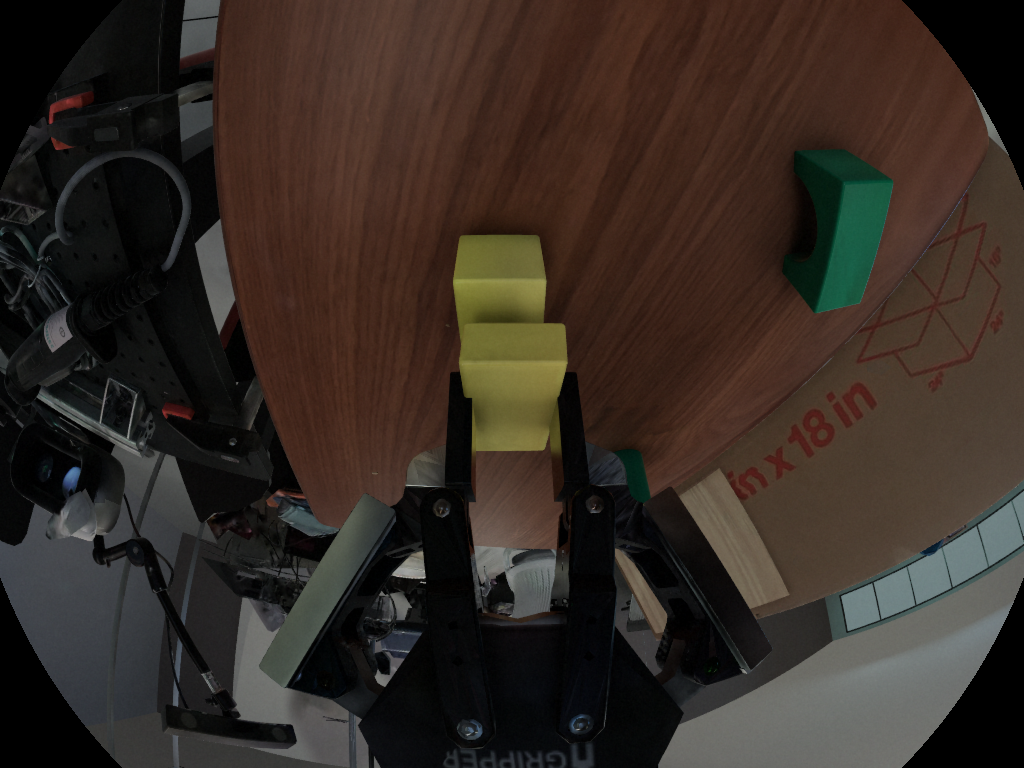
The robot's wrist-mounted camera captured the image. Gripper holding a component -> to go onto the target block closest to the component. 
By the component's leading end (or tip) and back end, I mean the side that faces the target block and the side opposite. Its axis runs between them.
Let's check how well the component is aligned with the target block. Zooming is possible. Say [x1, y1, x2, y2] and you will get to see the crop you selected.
[370, 220, 630, 480]
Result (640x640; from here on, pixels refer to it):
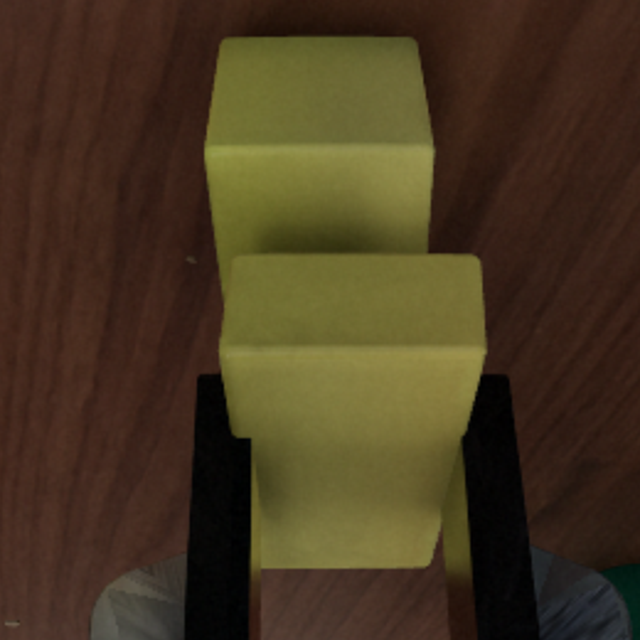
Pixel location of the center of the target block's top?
(321, 239)
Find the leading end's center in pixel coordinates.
(349, 392)
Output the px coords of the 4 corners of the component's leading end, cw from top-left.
(230, 249), (481, 249), (429, 488), (259, 490)
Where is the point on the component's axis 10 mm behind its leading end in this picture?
(351, 454)
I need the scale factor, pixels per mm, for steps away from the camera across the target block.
5.8
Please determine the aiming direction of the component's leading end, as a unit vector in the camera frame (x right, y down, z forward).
[-0.02, -0.85, 0.53]
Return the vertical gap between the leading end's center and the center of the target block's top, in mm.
9.0
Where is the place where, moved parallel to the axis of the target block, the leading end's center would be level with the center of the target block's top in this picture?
(347, 345)
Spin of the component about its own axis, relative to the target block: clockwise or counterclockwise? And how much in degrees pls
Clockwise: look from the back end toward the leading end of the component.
0.4° clockwise
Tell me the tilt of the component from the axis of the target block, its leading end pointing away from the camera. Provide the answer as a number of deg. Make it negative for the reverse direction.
-6.9
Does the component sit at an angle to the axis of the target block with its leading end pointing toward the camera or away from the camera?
Toward
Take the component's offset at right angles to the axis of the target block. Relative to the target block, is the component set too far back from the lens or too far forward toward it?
Too far back from the lens, 20.6 mm.
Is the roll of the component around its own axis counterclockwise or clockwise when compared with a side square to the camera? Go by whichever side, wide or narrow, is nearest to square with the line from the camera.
Clockwise
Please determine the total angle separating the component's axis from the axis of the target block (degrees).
6.9
